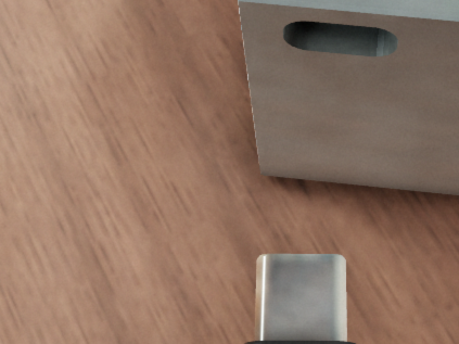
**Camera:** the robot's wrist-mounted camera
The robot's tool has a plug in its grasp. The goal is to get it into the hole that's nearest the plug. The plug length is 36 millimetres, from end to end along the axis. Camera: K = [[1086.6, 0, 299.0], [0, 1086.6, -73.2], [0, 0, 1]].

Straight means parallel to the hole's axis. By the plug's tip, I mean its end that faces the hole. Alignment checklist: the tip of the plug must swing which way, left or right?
right
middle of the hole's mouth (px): (340, 39)
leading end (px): (301, 256)
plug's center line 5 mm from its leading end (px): (300, 312)
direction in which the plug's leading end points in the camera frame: [0.01, -0.85, 0.53]
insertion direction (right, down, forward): [0.11, -0.85, 0.52]
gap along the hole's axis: 22.7 mm
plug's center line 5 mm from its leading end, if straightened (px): (295, 311)
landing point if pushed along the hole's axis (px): (325, 37)
